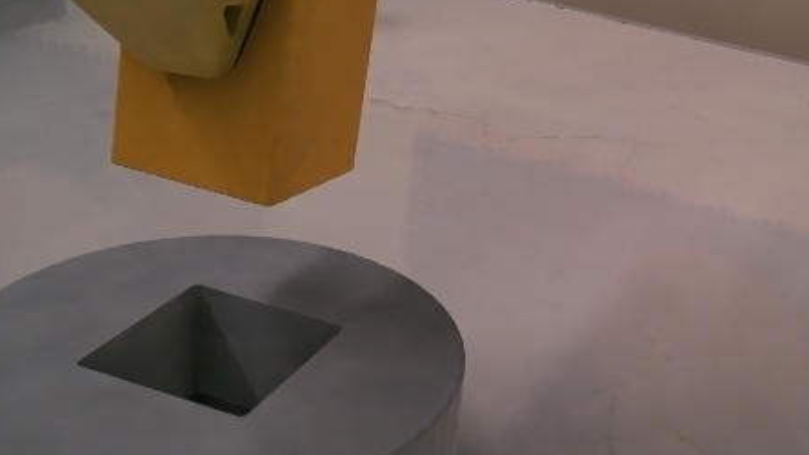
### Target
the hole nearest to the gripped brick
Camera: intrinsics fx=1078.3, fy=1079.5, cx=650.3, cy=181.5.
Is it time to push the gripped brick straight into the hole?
Not yet. Swing the gripped brick's rear end 5° left and 6° to the near side, pivoting on its lower end. Shift the gripped brick 3 mm left and 16 mm to the near side. Then push it straight in.
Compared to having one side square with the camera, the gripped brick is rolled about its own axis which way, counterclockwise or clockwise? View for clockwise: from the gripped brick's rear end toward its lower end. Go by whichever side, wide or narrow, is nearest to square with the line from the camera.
Clockwise
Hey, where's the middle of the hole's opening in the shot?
(217, 344)
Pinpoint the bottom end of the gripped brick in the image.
(239, 166)
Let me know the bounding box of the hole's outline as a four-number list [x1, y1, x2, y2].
[73, 283, 345, 418]
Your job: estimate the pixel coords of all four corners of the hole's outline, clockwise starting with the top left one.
(73, 364), (196, 283), (345, 327), (243, 418)
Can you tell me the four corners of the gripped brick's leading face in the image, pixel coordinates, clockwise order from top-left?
(107, 162), (213, 130), (355, 169), (269, 208)
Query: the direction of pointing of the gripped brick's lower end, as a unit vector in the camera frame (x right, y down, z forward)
[-0.21, 0.94, 0.26]
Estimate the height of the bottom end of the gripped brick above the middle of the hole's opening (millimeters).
29 mm
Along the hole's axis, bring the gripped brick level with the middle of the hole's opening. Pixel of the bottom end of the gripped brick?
(237, 300)
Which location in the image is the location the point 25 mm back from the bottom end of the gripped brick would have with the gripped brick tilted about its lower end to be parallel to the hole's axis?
(241, 38)
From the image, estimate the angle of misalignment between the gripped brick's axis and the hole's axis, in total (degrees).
8°
